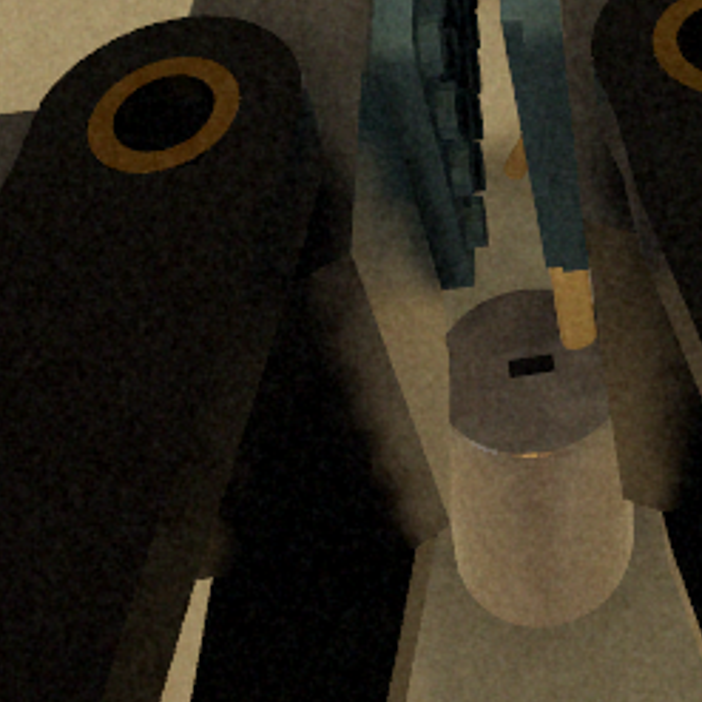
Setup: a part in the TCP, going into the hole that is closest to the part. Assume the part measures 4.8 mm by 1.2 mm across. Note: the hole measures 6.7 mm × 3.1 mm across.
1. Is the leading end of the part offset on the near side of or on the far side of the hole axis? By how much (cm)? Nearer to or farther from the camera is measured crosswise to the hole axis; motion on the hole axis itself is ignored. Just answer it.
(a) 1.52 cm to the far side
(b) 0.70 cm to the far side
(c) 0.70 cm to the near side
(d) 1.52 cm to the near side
c
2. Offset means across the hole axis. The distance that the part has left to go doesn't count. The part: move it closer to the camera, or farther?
Farther
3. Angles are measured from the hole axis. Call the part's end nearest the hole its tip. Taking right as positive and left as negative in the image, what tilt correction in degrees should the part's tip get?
-4°
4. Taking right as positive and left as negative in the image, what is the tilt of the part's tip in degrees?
4°
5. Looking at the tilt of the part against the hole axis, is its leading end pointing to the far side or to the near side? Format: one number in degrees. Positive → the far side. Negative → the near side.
1
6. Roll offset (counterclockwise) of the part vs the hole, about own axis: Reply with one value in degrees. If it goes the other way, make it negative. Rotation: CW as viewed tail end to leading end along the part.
6
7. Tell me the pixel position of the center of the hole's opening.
(531, 365)
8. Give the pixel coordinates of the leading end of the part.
(580, 345)
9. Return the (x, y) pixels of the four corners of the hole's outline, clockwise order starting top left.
(507, 360), (552, 353), (555, 370), (509, 378)
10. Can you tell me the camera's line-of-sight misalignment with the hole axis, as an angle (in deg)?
38
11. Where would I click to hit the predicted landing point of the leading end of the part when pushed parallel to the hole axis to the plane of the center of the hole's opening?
(582, 402)
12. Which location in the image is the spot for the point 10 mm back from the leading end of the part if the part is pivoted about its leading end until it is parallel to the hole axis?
(578, 295)
